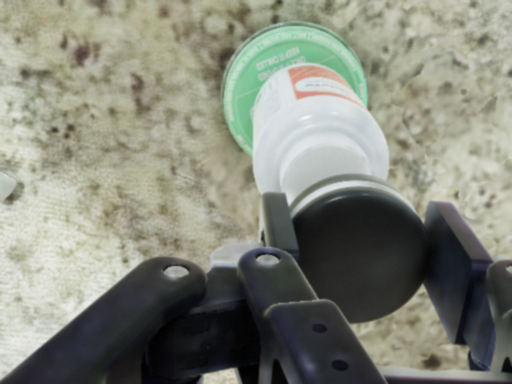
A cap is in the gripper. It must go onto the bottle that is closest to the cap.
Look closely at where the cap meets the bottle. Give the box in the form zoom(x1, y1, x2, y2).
zoom(260, 70, 500, 310)
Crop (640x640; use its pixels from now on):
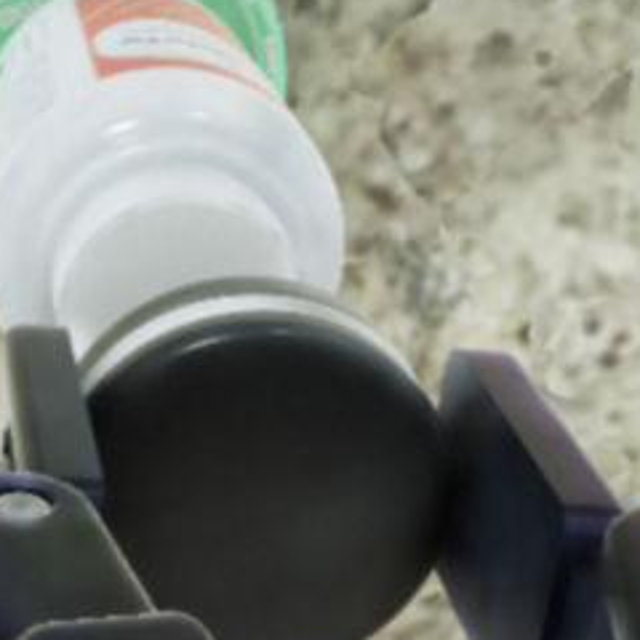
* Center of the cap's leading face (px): [235, 448]
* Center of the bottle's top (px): [183, 315]
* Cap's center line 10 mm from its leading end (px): [249, 493]
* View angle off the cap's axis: 28.2°
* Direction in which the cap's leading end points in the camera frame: [-0.01, -0.38, 0.92]
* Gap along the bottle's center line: 32.9 mm
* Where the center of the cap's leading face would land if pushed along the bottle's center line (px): [196, 335]
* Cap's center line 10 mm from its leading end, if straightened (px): [249, 491]

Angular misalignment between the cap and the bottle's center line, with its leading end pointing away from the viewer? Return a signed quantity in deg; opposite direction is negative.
-1.2

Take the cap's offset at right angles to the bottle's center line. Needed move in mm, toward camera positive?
3.0 mm

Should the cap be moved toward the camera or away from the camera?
toward the camera
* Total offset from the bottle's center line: 3.1 mm
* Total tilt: 1.3°
